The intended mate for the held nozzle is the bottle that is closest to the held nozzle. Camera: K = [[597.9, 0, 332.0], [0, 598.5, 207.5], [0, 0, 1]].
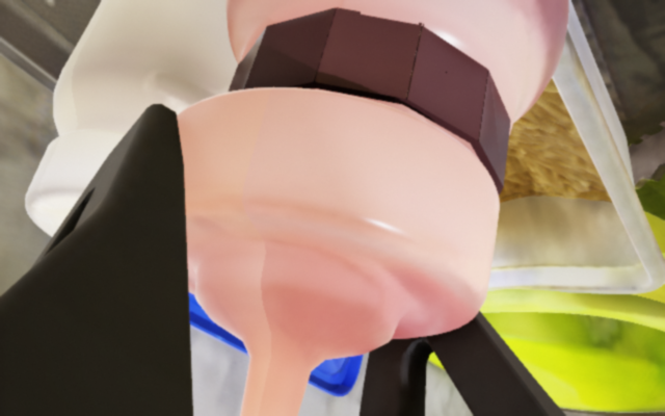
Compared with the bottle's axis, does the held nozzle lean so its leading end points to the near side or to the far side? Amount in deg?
0°

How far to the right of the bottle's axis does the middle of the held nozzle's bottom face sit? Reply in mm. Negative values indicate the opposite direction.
-4.2

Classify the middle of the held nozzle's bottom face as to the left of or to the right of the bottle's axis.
Left

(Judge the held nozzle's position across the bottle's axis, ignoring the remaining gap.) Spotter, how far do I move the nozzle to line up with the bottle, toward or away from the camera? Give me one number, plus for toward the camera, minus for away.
-3.2 mm

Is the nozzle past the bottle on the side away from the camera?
No

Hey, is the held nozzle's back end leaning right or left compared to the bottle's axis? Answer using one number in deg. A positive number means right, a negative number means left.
1

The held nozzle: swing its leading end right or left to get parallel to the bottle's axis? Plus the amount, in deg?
Right, 1°

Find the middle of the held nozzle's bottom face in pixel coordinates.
(324,190)

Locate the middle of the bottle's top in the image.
(352,178)

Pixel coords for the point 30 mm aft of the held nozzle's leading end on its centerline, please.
(281,370)

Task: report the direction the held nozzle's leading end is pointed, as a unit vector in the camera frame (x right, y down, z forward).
[0.20, -0.88, 0.44]

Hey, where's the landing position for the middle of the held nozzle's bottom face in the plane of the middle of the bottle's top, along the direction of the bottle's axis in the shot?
(331,163)

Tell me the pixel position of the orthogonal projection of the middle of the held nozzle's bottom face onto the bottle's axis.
(346,204)
